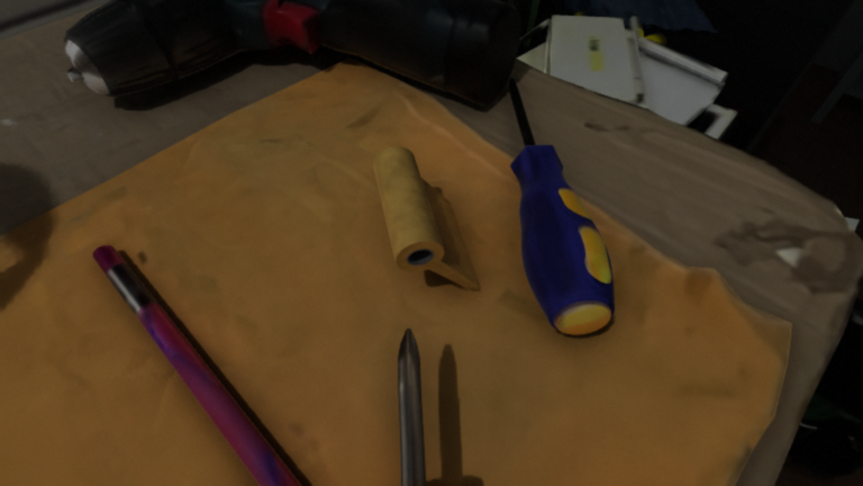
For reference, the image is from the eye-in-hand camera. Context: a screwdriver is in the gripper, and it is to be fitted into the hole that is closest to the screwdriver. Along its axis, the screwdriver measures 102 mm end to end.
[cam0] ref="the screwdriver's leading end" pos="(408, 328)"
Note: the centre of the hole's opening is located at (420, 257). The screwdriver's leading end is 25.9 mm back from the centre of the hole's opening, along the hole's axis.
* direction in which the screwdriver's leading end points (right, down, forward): [-0.04, -0.86, 0.51]
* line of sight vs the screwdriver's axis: 70 degrees
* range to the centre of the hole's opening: 14.3 cm
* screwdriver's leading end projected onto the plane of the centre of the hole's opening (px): (391, 253)
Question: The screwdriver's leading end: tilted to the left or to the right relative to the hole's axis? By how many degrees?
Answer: right, 12 degrees
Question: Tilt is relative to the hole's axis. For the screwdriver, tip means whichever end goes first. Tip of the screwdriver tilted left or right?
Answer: Right
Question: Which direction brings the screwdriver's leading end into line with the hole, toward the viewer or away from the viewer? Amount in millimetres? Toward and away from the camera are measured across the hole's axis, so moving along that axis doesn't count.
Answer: away, 5.4 mm
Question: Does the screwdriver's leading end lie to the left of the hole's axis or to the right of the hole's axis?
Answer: left
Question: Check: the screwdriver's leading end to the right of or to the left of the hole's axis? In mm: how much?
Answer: left, 8.3 mm
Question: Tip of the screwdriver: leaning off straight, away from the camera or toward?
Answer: Toward
